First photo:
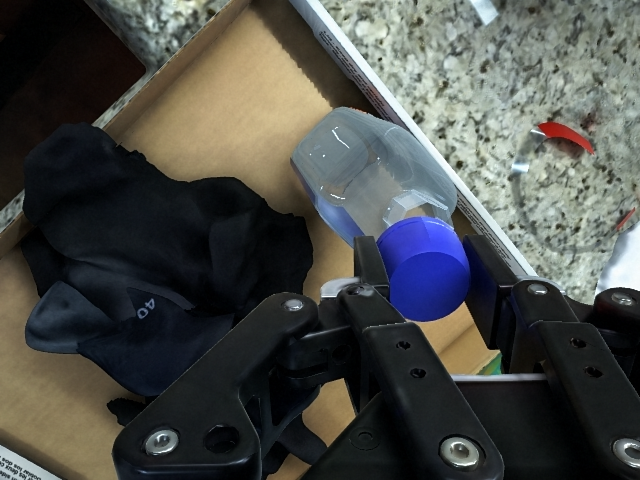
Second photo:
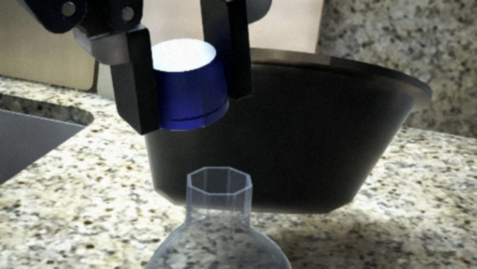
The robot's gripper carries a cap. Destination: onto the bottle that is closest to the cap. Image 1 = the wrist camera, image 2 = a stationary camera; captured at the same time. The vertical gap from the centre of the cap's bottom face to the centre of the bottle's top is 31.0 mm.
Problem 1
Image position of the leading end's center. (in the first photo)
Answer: (415, 257)
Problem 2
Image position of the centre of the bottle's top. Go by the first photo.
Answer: (424, 229)
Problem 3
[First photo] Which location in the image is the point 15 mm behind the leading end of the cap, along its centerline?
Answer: (424, 277)
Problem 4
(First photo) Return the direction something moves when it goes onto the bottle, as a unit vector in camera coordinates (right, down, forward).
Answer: [-0.17, -0.32, 0.93]
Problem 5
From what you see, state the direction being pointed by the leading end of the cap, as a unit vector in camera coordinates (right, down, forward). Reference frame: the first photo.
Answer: [-0.01, -0.41, 0.91]
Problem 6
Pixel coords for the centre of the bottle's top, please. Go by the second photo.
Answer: (219, 180)
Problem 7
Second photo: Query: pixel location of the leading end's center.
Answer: (185, 109)
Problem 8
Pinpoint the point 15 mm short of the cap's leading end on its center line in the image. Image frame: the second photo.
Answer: (181, 71)
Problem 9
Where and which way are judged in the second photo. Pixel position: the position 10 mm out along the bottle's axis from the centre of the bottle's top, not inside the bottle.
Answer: (220, 156)
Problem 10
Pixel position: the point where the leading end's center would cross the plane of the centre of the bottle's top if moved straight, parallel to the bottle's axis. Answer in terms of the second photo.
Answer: (182, 187)
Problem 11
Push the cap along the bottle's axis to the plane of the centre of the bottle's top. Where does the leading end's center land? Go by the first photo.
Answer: (389, 230)
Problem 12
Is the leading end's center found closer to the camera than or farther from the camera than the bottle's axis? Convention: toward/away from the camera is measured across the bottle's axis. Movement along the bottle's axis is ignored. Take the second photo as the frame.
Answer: closer
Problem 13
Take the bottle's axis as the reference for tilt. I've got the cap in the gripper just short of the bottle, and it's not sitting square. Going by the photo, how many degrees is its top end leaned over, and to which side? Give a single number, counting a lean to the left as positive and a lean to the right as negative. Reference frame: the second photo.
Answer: 6°
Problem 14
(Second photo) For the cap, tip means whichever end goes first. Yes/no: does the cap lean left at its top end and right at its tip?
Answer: yes
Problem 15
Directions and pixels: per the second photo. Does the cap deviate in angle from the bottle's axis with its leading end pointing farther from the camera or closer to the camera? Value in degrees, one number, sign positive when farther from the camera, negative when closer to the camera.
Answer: 9
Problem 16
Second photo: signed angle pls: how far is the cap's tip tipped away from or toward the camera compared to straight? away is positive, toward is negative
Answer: +9°
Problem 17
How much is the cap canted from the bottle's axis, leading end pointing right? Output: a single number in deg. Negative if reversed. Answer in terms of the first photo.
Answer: 9
